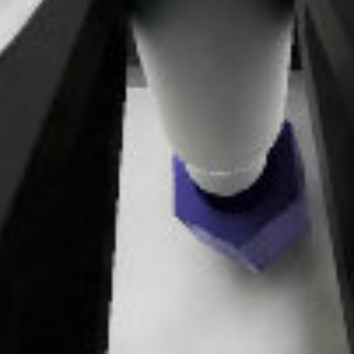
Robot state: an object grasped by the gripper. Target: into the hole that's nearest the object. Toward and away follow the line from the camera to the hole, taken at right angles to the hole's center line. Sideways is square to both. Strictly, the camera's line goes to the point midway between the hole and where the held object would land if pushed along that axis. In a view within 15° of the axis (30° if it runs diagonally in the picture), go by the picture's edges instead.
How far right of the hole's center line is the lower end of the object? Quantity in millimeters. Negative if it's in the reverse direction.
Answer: 0

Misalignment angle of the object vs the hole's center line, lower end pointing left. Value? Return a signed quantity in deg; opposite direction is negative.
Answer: 7

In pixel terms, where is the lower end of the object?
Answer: (225, 150)

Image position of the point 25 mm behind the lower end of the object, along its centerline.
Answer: (222, 119)

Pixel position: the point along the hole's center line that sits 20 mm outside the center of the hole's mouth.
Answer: (221, 146)

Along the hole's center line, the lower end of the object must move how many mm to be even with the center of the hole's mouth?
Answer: Hard to tell at this size: about 5 to 29 mm. A closer look would settle it.

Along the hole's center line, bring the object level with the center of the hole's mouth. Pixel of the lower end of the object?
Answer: (234, 166)

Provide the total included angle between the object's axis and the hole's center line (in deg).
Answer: 8 deg
